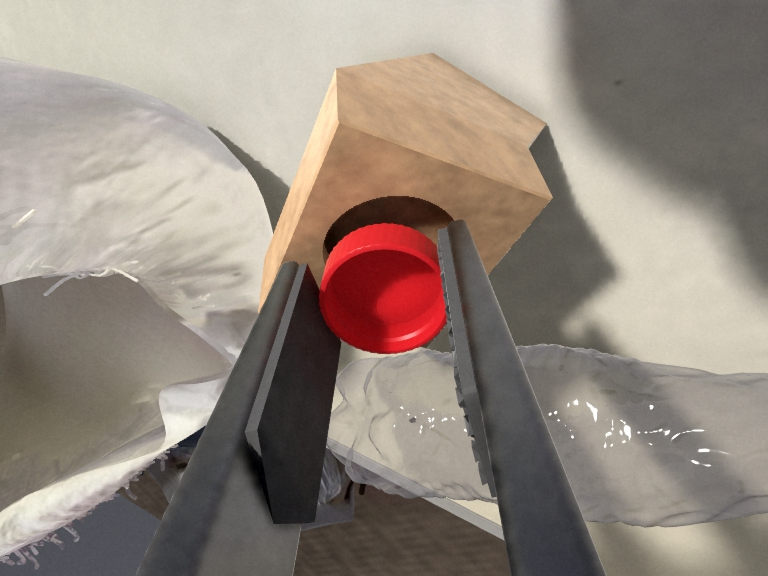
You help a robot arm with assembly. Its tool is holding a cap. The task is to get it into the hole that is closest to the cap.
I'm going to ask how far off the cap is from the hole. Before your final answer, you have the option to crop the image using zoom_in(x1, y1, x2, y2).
zoom_in(250, 140, 530, 420)
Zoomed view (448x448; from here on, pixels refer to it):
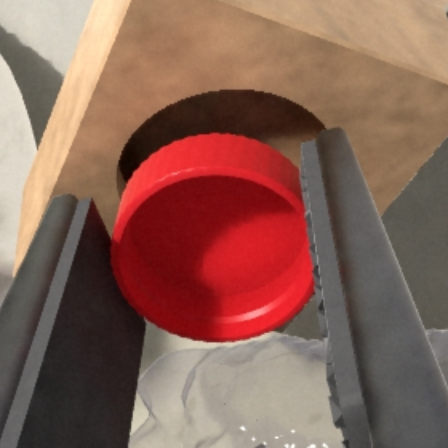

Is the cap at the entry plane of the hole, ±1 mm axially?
No

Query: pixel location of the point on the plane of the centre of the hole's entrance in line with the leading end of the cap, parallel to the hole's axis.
[213, 180]

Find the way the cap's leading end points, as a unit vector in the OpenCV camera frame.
[0.02, -0.54, 0.84]

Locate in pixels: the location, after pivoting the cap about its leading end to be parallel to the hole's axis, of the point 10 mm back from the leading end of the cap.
[223, 269]

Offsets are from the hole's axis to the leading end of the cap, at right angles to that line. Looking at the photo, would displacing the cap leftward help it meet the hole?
No

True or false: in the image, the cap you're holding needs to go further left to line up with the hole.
False

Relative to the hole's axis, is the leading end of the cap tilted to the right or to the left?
Right

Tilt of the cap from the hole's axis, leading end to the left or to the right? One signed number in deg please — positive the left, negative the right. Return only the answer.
-4

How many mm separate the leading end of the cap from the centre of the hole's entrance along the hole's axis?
9 mm

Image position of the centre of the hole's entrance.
[227, 179]

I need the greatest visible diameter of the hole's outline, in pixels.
223

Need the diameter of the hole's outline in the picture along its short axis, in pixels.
162

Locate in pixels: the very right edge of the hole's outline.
[338, 165]

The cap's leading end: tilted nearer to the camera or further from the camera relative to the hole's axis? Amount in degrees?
16 degrees further

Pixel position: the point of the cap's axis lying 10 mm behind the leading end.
[216, 256]
